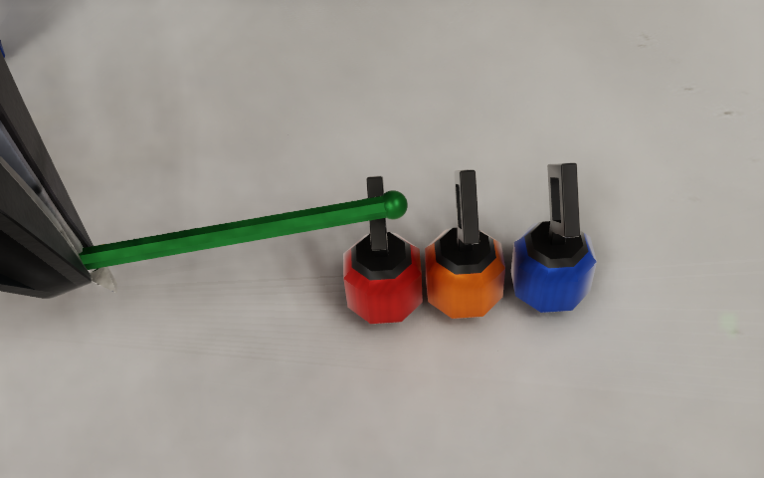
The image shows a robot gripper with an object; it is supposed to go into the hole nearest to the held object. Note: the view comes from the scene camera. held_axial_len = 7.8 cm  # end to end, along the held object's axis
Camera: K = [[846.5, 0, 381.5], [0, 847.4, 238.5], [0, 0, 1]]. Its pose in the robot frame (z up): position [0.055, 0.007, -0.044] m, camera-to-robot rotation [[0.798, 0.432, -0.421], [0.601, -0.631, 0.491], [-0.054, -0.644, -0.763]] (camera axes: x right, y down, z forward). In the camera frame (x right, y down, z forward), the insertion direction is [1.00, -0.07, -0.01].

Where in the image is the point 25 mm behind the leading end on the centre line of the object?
(272, 226)

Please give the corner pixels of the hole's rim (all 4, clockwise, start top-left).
(455, 184), (459, 184), (462, 229), (458, 226)

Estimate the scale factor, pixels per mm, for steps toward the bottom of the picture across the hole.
5.2

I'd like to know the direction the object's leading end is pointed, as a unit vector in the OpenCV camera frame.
[0.98, -0.17, 0.07]

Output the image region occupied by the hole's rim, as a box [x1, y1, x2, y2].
[455, 184, 462, 229]

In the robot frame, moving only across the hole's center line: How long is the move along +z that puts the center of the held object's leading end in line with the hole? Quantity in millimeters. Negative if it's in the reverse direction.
-6.8

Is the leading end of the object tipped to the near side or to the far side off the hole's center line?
Far side

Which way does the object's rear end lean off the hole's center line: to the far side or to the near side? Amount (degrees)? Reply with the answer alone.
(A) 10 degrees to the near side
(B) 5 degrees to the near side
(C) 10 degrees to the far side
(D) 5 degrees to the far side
B

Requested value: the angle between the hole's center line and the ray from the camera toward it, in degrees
85

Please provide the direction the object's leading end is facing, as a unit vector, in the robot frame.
[0.68, 0.73, 0.01]

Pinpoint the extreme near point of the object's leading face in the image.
(408, 202)

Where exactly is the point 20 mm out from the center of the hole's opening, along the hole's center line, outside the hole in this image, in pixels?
(355, 213)

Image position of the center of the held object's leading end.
(407, 202)

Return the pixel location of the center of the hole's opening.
(458, 206)

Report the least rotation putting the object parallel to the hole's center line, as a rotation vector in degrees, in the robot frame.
[0, 0, -8]

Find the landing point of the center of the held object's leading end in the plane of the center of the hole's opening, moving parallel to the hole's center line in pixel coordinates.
(461, 198)

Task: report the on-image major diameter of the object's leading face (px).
26

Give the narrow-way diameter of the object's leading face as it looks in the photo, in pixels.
3

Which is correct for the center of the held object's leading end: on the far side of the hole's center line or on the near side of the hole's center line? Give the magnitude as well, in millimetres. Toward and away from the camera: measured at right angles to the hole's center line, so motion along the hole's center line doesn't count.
Can't tell exactly from this view: somewhere between 15.0 mm to the near side and 4.0 mm to the near side. I'd look again from closer, or from another side.
